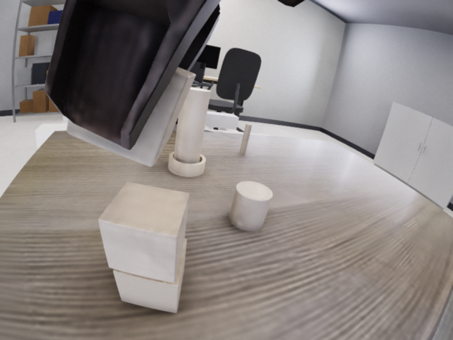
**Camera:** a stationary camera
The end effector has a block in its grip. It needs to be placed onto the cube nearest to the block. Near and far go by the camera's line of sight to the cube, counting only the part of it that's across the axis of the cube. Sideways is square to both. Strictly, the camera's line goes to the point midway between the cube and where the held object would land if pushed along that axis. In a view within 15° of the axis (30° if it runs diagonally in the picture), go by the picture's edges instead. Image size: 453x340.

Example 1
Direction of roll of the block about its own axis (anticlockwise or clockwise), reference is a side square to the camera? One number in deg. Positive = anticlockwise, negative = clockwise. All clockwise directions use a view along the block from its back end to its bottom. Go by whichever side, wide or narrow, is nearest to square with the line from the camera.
-16

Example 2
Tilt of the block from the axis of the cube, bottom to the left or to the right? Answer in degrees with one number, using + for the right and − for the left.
-13

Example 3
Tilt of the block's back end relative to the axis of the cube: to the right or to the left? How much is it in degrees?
13° right

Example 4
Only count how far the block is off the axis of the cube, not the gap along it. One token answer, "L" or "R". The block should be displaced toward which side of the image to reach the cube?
R

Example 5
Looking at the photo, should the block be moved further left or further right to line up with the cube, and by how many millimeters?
Further right, 9.5 mm

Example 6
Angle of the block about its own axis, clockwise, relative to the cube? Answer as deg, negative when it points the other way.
-4
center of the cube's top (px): (147, 204)
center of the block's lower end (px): (122, 135)
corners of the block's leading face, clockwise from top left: (63, 133), (103, 112), (170, 138), (152, 169)
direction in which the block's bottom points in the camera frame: [-0.42, 0.83, 0.37]
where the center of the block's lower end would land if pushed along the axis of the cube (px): (124, 201)
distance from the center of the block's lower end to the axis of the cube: 9.7 mm
